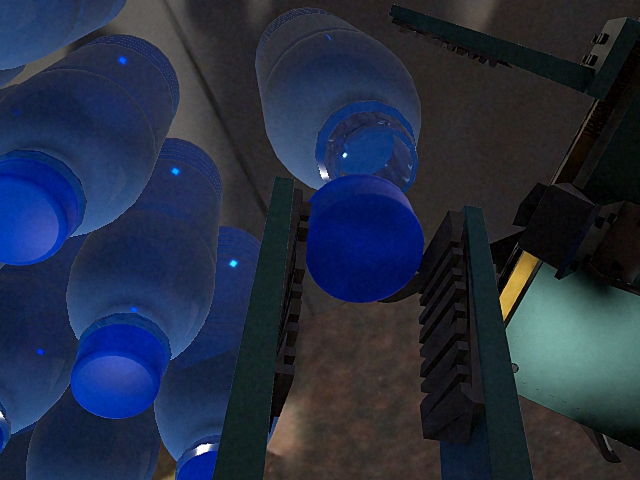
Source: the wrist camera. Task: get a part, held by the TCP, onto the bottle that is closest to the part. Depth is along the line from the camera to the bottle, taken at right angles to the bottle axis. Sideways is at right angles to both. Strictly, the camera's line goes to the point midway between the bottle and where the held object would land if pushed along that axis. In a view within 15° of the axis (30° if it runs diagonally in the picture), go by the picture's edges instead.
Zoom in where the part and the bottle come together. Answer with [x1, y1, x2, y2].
[220, 70, 470, 320]
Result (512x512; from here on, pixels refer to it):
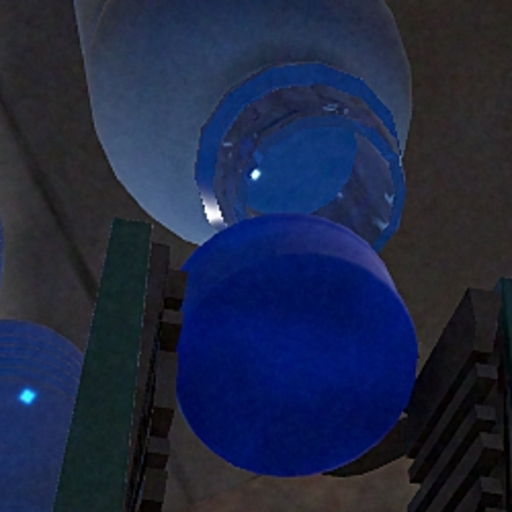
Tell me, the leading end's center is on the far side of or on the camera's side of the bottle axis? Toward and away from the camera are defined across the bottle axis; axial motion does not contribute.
Far side
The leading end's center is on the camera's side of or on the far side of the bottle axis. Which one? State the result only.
Far side
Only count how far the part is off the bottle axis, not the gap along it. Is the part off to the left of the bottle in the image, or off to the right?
It's off to the left.
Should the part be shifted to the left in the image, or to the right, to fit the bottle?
It should be shifted to the right.
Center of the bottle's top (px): (321, 199)
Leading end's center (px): (279, 325)
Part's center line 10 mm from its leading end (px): (293, 361)
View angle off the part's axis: 27°
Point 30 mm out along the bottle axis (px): (373, 279)
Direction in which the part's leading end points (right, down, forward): [-0.11, -0.44, 0.89]
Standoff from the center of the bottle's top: 25 mm
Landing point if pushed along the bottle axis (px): (248, 252)
